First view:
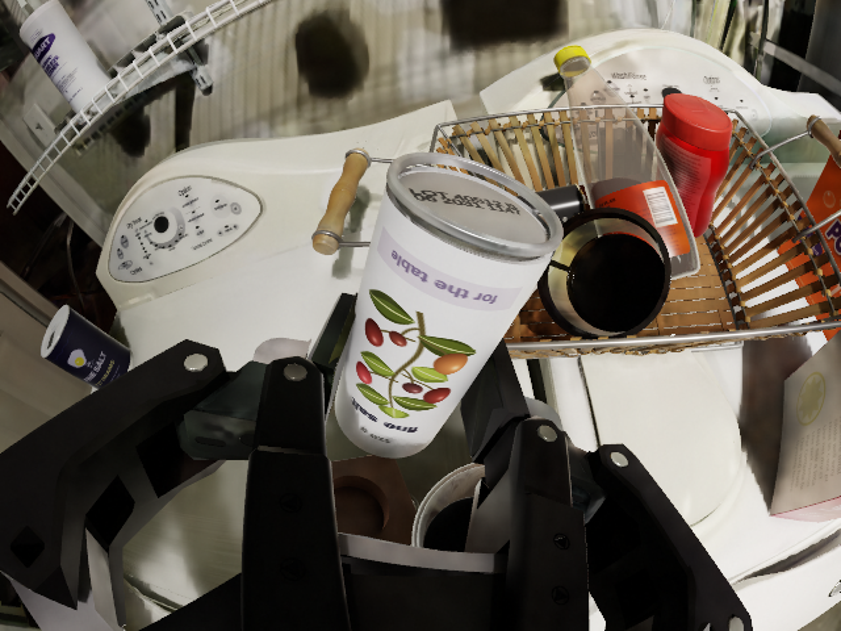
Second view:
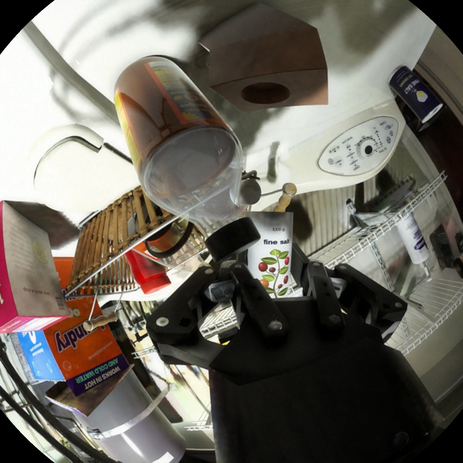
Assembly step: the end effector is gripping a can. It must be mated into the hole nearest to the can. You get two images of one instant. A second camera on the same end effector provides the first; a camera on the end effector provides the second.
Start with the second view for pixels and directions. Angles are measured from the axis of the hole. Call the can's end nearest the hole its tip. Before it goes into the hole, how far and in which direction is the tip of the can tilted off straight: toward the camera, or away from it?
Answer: 6° away from the camera
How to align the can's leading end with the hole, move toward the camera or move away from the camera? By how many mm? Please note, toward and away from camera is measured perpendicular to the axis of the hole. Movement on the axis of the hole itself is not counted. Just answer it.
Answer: 0 mm
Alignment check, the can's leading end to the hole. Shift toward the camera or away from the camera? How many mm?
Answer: 0 mm
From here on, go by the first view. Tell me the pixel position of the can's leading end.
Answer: [388, 409]
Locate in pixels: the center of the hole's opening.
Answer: [353, 507]
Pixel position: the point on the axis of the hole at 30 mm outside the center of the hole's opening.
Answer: [360, 487]
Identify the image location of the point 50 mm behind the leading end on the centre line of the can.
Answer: [427, 317]
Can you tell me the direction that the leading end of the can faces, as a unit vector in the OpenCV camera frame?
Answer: [-0.28, 0.69, 0.66]
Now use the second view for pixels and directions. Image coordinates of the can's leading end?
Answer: [268, 211]
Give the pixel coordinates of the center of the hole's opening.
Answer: [265, 94]
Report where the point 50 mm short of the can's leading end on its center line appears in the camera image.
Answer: [266, 270]
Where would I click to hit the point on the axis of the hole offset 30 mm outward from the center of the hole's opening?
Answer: [267, 124]
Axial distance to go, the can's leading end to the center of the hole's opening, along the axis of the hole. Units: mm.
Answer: 103 mm
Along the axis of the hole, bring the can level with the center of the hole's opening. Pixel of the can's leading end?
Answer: [264, 94]
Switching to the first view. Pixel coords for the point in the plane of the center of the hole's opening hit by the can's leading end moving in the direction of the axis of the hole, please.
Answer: [354, 506]
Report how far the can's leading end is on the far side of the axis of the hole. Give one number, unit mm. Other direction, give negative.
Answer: 0
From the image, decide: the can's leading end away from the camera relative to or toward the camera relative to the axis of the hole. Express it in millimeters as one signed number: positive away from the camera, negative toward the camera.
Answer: 0
